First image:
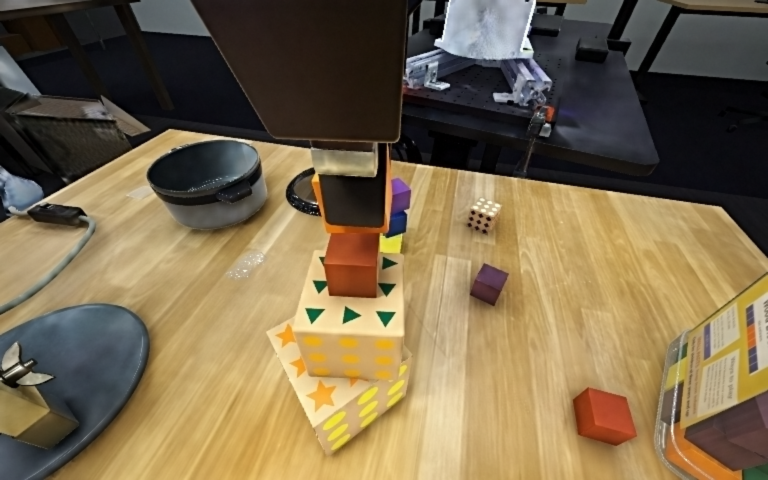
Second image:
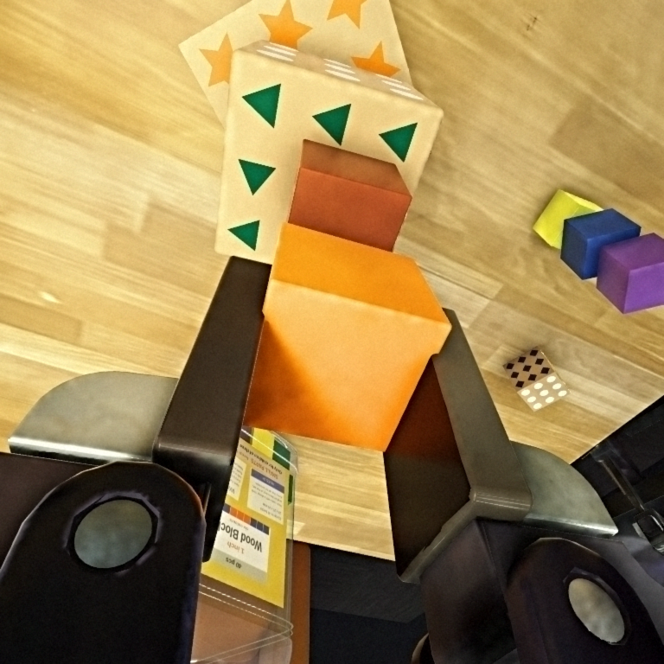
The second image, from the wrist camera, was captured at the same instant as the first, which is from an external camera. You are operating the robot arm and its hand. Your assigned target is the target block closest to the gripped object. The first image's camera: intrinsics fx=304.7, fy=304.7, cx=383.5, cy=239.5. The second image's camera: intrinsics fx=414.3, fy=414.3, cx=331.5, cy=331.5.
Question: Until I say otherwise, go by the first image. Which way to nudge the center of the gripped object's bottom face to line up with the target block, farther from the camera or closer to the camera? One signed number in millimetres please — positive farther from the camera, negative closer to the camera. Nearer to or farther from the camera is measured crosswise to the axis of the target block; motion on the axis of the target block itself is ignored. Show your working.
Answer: The first image: leading end at [361, 213], target block at [353, 244]
The second image: leading end at [330, 299], target block at [342, 234]
Let g be the gap along the axis, d the offset away from the first image's camera, and s the offset to the right in the first image
s ≈ 4.6 mm
In the first image it looks 13.2 mm out along the axis: 0.71 g + 0.7 d - 0.02 s = 13.2
In the second image it looks -3.8 mm across the axis (right is positive): 0.97 d - 0.23 s = -3.8
Solving: g = 21.5 mm, d = -2.8 mm
Answer: 2.8
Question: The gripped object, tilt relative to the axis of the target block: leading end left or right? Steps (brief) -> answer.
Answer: Leading end at [361, 213]
10 mm back along its center line: [358, 194]
If it were straight, that would be at [360, 194]
The difference has a component of 2.6 px left
At about 2.44 px/mm, that's 2.6 / 2.44 = 1.1 mm
Its tail end leans asin(1.1 / 10) = 6° that way, so its leading end points right
Answer: right
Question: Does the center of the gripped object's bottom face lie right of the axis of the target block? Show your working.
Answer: Leading end at [361, 213], target block at [353, 244]
Gap along the axis ≈ 21.4 mm
Pushed straight on, it lands at [362, 248]
Its miss has a component of 9.5 px right
Scale that way ≈ 2.07 px/mm
Offset = 9.5 / 2.07 = 4.6 mm
Answer: yes
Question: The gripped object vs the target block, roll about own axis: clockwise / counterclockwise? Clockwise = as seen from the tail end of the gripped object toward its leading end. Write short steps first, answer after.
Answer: Across its leading end, its midline runs from [333, 213] to [390, 213]
Matched to the target block, that would run from [332, 214] to [390, 212]
So it's rolled about 2° clockwise
Answer: clockwise
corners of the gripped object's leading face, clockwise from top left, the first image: [338, 196], [392, 195], [388, 233], [326, 233]
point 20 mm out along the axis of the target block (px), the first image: [350, 212]
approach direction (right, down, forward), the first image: [-0.02, 0.72, 0.69]
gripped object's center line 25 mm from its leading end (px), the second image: [337, 377]
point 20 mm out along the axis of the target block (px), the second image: [347, 277]
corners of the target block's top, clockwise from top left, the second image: [299, 165], [414, 196], [377, 290], [277, 268]
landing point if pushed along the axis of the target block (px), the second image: [328, 251]
